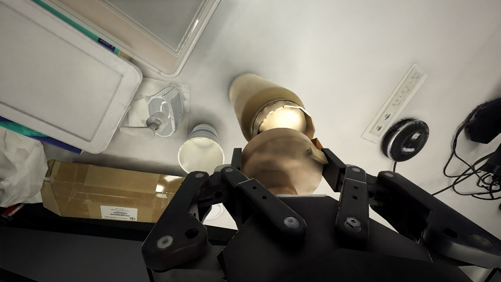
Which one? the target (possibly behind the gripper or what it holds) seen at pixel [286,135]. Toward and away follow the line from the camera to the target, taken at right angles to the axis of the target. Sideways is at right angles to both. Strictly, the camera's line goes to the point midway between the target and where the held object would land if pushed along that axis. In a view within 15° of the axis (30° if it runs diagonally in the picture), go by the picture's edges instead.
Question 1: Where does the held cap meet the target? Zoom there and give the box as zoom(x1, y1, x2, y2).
zoom(210, 70, 370, 230)
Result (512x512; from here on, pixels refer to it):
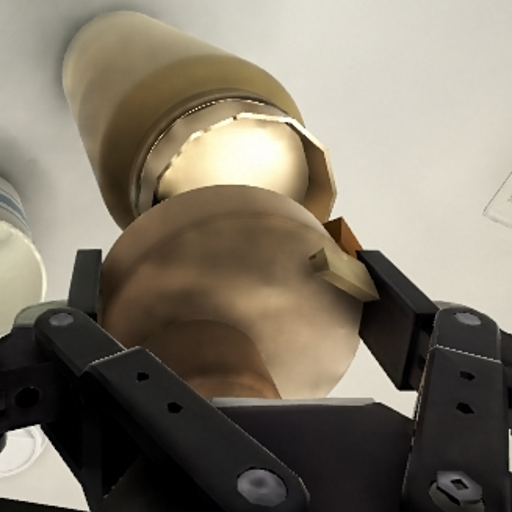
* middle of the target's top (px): (244, 209)
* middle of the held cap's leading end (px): (217, 300)
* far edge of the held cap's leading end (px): (277, 378)
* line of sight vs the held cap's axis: 33 deg
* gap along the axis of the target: 27 mm
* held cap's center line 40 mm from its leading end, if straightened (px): (268, 387)
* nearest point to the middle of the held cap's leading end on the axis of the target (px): (276, 245)
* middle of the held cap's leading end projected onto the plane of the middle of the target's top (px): (192, 258)
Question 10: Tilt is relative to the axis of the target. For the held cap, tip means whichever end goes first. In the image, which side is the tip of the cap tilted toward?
Right
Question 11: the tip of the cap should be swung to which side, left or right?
left
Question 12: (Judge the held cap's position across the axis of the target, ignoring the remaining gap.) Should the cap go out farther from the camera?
No
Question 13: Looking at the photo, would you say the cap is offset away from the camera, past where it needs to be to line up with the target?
Yes
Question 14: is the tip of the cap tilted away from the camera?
yes
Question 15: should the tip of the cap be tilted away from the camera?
no
